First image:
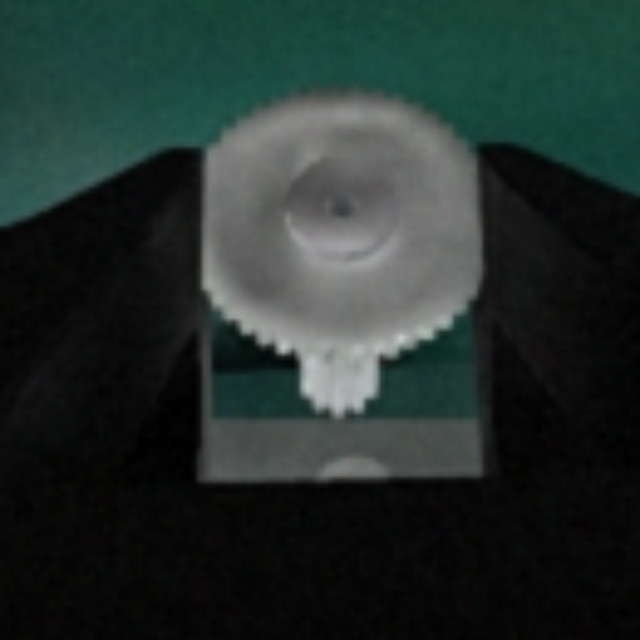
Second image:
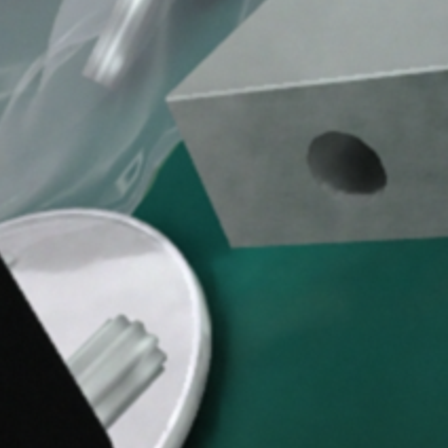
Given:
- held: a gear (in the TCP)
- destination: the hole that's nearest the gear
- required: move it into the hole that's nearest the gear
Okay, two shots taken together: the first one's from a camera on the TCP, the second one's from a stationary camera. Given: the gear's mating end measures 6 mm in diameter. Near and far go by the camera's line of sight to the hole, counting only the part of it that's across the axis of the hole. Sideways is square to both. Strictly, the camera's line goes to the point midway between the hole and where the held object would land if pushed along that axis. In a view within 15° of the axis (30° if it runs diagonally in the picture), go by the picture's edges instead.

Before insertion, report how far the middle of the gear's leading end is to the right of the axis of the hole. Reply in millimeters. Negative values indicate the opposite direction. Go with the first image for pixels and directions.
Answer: 0.5
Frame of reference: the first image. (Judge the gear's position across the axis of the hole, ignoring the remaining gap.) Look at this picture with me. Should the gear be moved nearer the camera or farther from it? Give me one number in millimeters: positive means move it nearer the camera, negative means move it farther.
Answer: -3.8 mm
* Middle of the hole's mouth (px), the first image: x=354, y=496
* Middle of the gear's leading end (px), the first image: x=339, y=382
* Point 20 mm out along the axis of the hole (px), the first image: x=337, y=405
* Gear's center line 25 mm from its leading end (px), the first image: x=341, y=222
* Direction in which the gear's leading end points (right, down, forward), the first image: [-0.04, 0.46, 0.89]
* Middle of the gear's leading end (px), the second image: x=136, y=345
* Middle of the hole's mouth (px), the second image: x=346, y=169
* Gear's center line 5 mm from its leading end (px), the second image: x=97, y=384
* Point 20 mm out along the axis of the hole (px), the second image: x=238, y=295
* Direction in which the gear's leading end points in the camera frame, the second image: [0.54, -0.52, 0.66]
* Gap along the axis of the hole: 31.8 mm
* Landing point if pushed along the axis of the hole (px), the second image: x=321, y=136
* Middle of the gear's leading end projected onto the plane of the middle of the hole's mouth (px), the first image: x=366, y=533
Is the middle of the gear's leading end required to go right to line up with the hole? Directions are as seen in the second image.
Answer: Yes
